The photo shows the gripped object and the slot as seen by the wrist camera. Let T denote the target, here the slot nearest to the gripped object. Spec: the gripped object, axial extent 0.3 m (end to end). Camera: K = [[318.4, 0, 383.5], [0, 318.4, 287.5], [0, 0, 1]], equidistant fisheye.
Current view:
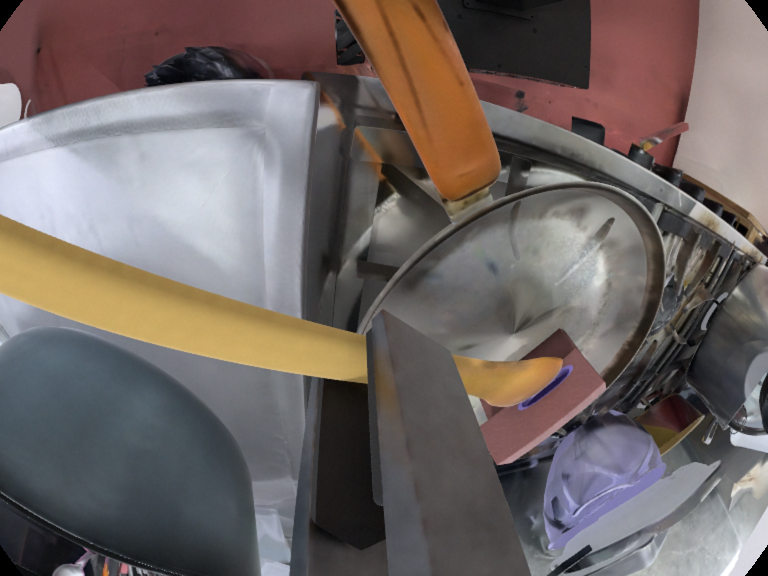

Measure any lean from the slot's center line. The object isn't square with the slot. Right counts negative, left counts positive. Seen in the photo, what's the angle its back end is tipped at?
4°
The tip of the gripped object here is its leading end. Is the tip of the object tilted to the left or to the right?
The tip is tilted to the right.
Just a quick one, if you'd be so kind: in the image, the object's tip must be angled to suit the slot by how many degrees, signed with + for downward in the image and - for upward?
+7°
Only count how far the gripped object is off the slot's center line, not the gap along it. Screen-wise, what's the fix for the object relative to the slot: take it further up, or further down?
Take it further down on the screen.
